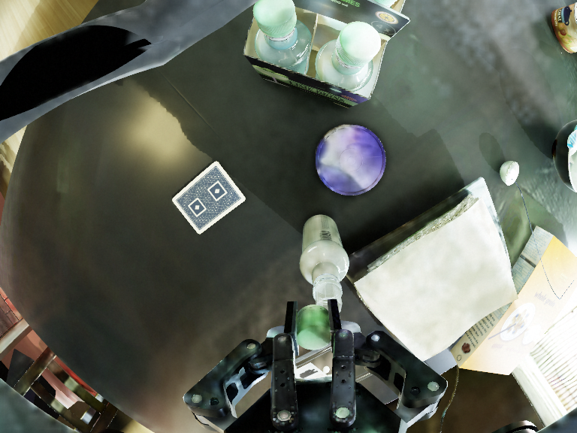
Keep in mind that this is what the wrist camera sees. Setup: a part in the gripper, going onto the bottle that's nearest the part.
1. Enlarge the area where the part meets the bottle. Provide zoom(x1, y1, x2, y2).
zoom(270, 260, 370, 360)
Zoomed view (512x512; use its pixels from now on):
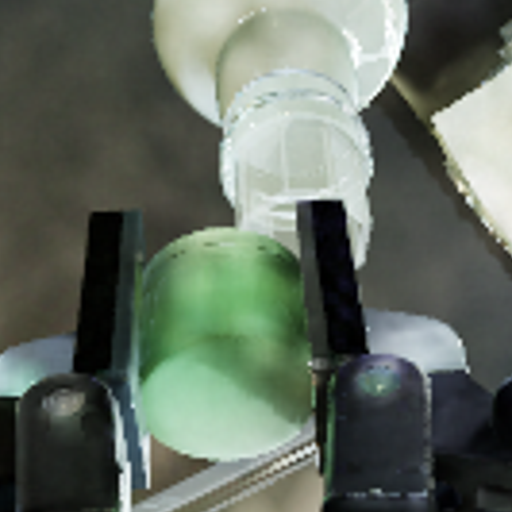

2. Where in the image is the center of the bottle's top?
(303, 241)

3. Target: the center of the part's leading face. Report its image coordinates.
(223, 293)

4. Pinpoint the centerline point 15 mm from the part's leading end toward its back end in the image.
(225, 362)

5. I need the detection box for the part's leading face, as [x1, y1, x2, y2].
[138, 227, 309, 354]

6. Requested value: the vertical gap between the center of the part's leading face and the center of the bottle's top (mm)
7

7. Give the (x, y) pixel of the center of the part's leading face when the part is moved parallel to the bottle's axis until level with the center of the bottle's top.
(223, 262)

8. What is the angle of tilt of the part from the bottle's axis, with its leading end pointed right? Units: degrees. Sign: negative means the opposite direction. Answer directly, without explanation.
0

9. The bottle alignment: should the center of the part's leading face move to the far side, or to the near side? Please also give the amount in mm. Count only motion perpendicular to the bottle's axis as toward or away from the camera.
3 mm to the near side

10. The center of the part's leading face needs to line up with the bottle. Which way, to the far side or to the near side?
near side

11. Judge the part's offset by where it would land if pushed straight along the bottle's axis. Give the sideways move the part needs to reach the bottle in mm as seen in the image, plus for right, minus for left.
+12 mm

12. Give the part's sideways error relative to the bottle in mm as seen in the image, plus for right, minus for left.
-12 mm
